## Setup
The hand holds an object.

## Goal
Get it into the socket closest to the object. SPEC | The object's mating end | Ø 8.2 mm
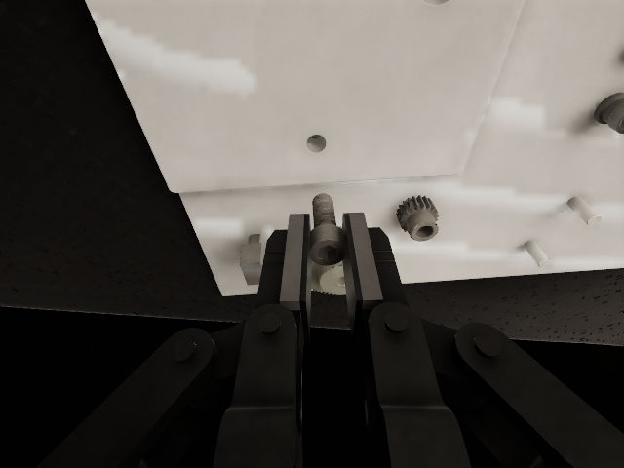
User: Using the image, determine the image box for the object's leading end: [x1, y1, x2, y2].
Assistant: [312, 193, 332, 209]

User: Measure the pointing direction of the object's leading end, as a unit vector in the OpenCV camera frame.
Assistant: [-0.04, -0.69, 0.73]

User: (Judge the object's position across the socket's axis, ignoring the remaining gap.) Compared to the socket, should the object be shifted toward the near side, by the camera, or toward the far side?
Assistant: Toward the near side, 6.6 mm.

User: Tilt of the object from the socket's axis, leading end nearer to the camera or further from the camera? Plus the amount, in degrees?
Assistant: Further, 1°

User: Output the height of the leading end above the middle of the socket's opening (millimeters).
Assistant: 34.5 mm

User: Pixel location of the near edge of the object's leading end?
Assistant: (321, 193)

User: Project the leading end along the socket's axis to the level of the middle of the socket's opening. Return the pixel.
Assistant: (316, 156)

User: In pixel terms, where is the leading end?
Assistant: (322, 201)
